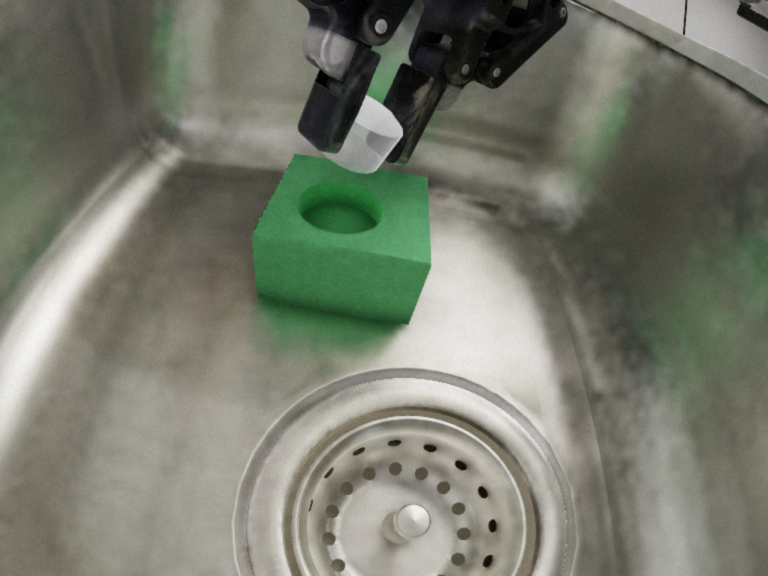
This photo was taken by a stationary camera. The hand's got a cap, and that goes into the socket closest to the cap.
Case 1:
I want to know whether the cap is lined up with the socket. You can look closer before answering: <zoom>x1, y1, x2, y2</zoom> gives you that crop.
<zoom>260, 40, 470, 250</zoom>
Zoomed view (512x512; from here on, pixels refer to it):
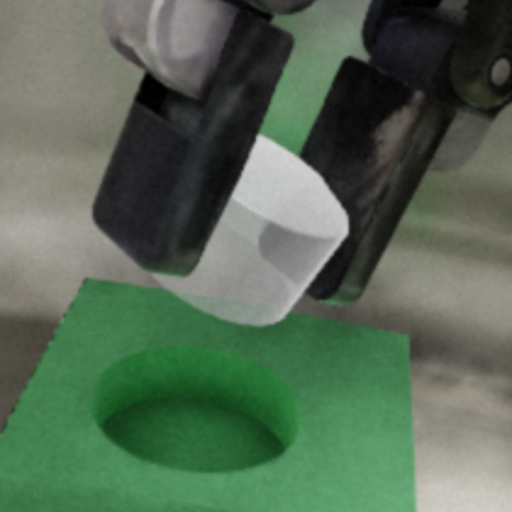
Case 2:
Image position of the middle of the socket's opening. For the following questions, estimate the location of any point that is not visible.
(197, 404)
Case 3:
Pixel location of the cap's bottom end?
(210, 261)
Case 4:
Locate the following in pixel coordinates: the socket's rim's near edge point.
(188, 471)
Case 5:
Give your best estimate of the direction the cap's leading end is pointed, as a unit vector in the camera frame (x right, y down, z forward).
[-0.54, 0.53, 0.65]
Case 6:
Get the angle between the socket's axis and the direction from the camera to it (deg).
54.4°
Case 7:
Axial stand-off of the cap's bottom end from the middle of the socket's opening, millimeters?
18.6 mm
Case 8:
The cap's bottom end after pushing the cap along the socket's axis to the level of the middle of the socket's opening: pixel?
(196, 357)
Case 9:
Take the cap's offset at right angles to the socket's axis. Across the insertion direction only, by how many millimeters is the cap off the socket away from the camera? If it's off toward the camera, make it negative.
+13.4 mm
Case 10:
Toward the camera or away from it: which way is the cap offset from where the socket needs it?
Away
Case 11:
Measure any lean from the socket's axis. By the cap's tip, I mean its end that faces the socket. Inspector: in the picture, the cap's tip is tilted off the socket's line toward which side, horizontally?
Left
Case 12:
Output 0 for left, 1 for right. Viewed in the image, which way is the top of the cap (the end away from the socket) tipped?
1
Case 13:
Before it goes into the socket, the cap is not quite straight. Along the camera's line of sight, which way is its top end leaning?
Toward the camera
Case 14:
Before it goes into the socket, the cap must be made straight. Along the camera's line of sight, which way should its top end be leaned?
Away from the camera
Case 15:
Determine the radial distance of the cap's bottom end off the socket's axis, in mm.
13.5 mm
